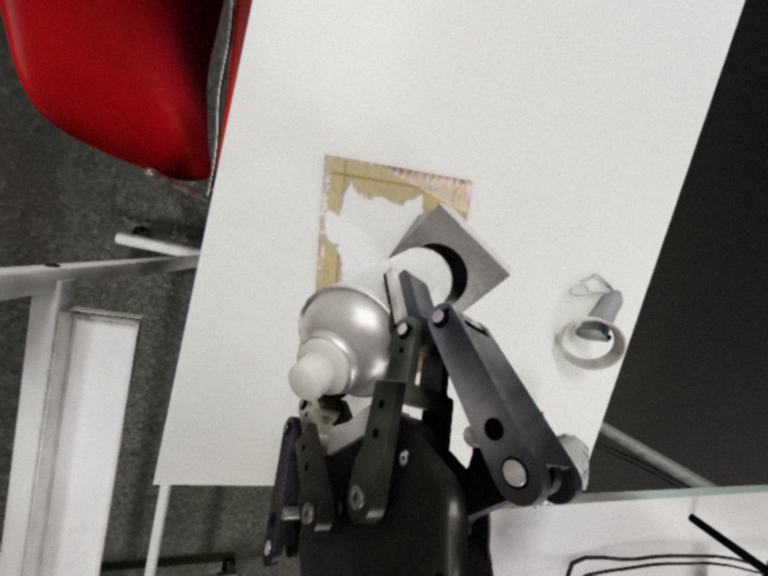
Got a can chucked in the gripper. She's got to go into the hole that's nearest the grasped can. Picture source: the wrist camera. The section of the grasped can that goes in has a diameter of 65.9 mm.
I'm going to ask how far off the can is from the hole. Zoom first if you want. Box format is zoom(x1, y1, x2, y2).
zoom(230, 110, 520, 400)
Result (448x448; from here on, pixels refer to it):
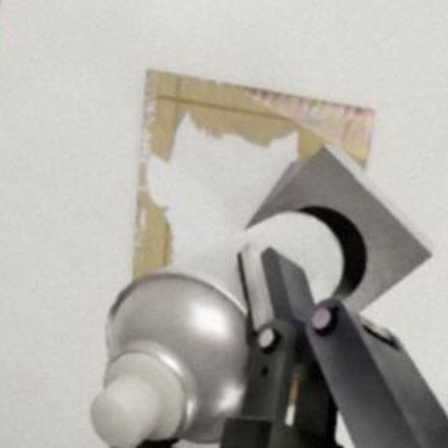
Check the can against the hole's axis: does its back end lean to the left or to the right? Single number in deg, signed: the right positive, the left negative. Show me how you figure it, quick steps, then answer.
Leading end at (292, 261)
50 mm back along its center line: (268, 283)
If it were straight, that would be at (265, 280)
The difference has a component of 3.6 px to the right
At about 1.71 px/mm, that's 3.6 / 1.71 = 2.1 mm
Its back end leans asin(2.1 / 50) = 2° that way, so its leading end points to the left
=> +2
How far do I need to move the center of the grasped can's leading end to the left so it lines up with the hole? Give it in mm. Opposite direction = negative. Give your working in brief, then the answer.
Leading end at (292, 261), hole at (313, 257)
Gap along the axis ≈ 4.6 mm
Pushed straight in, it lands at (294, 260)
Its miss has a component of 18.9 px to the left
Scale that way ≈ 1.48 px/mm
Offset = 18.9 / 1.48 = 12.8 mm
=> -12.8
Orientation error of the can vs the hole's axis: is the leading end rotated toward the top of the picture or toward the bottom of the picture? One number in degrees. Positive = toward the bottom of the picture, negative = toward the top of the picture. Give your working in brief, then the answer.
Leading end at (292, 261)
50 mm back along its center line: (268, 283)
If it were straight, that would be at (265, 280)
The difference has a component of 2.6 px toward the bottom of the picture
At about 1.75 px/mm, that's 2.6 / 1.75 = 1.5 mm
Its back end leans asin(1.5 / 50) = 2° that way, so its leading end points toward the top of the picture
=> -2
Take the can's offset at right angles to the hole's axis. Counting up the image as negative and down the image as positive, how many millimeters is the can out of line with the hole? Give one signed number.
+3.1 mm
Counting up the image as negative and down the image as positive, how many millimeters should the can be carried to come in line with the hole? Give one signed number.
-3.1 mm
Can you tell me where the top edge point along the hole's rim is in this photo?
(316, 206)
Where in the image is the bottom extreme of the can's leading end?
(291, 308)
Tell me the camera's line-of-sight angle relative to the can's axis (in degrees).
21
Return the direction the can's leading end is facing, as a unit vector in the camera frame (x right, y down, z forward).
[0.38, -0.27, 0.88]
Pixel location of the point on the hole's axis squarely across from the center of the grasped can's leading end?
(311, 259)
